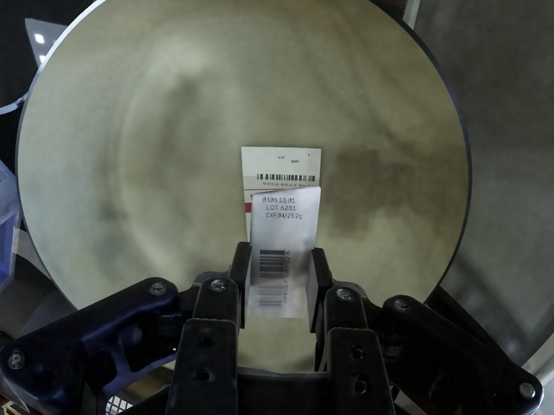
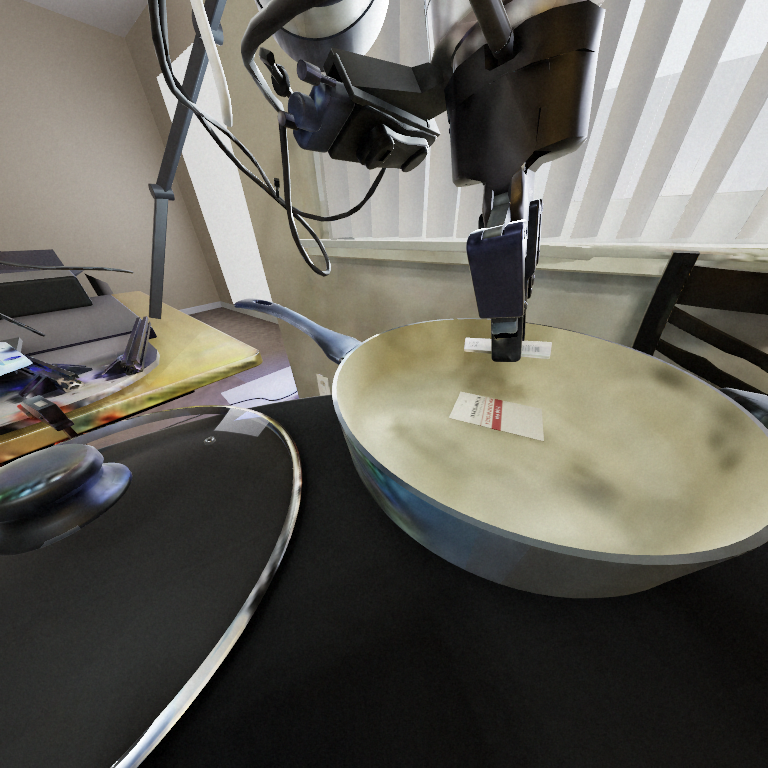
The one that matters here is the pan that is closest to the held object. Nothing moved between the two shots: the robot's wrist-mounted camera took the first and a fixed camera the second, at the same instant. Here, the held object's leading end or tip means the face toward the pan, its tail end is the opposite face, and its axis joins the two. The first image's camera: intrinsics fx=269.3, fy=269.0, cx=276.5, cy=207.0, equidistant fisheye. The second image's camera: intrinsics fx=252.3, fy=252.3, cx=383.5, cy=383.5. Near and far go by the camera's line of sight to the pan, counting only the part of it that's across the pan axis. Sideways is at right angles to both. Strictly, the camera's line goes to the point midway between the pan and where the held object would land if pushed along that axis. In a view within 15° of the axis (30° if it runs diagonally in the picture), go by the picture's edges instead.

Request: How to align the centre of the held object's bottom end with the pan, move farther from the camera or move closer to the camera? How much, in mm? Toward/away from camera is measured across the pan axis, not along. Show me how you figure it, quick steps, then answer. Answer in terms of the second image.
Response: The second image: leading end at (503, 348), pan at (504, 371)
The first image: leading end at (279, 258), pan at (221, 256)
Let g be the gap along the axis, d the offset away from the second image's camera, and s the offset to the right in the second image
s ≈ -5.0 mm
In the second image it looks 19.3 mm out along the axis: 0.89 g + 0.45 d + 0.01 s = 19.3
In the first image it looks 26.0 mm across the axis (right is positive): 0.96 d + 0.26 s = 26.0
Solving: g = 7.4 mm, d = 28.4 mm
Answer: 28.4 mm closer
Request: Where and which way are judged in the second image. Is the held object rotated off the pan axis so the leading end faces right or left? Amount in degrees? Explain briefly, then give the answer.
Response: Leading end at (503, 348)
10 mm back along its center line: (504, 337)
If it were straight, that would be at (505, 337)
The difference has a component of 1.4 px left
At about 1.27 px/mm, that's 1.4 / 1.27 = 1.1 mm
Its tail end leans asin(1.1 / 10) = 6° that way, so its leading end points right
Answer: 6° right
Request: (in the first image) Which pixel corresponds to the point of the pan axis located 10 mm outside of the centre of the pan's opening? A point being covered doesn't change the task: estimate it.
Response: (218, 268)
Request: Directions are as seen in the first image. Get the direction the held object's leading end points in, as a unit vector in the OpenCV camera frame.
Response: [-0.02, -0.35, 0.94]
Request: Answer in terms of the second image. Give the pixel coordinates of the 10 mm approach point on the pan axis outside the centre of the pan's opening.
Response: (507, 360)
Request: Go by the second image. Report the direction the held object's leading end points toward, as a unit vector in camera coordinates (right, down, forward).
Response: [0.13, 0.86, 0.49]
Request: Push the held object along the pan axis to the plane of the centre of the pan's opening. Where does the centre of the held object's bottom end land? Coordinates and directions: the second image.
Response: (501, 356)
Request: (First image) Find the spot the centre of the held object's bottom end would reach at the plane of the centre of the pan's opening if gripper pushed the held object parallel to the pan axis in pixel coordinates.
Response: (278, 249)
